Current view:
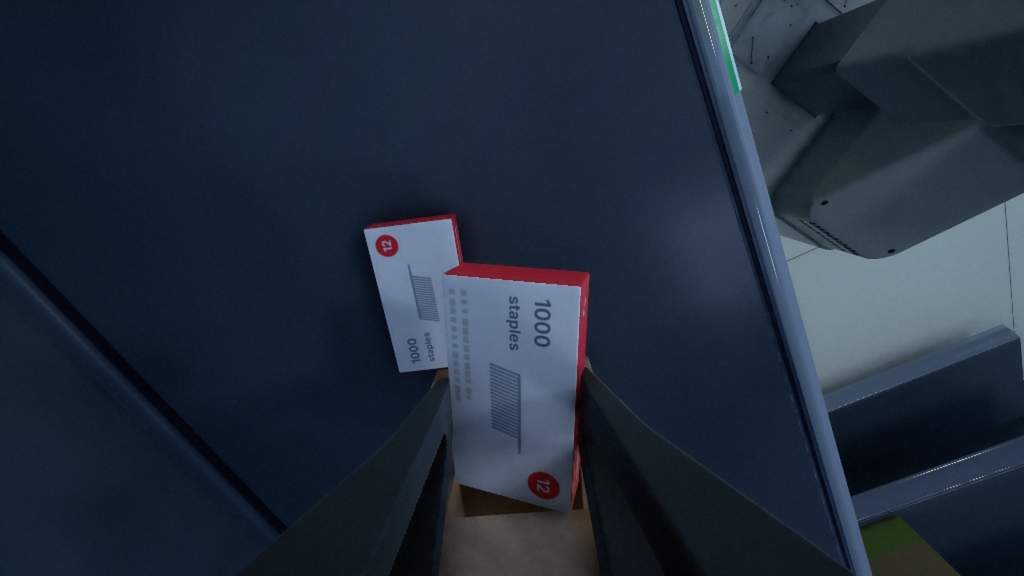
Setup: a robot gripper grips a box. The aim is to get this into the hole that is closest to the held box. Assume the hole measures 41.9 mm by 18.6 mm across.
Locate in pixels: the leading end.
[516, 482]
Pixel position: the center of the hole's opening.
[517, 487]
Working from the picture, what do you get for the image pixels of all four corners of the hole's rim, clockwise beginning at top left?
[455, 469], [580, 460], [589, 508], [445, 518]
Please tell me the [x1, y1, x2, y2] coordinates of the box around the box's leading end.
[454, 455, 578, 515]
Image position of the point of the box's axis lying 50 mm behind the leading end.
[515, 334]
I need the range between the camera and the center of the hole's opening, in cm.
13.7 cm
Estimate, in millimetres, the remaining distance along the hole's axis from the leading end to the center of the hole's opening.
2.1 mm
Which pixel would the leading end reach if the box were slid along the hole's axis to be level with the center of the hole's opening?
[517, 487]
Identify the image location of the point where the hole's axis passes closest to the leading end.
[516, 482]
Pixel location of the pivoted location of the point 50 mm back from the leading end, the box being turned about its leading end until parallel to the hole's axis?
[496, 338]
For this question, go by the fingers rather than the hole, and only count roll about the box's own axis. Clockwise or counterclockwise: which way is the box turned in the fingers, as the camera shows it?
clockwise
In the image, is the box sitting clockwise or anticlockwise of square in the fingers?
clockwise
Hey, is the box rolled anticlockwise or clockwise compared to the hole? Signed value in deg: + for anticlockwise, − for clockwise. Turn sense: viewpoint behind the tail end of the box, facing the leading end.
-18
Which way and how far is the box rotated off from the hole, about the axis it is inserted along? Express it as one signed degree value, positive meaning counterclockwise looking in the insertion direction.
-18°
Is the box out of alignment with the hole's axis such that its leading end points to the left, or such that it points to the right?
Left
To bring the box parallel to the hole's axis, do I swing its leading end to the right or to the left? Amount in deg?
Right, 6°
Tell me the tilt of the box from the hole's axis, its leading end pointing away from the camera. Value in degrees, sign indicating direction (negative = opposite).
-1
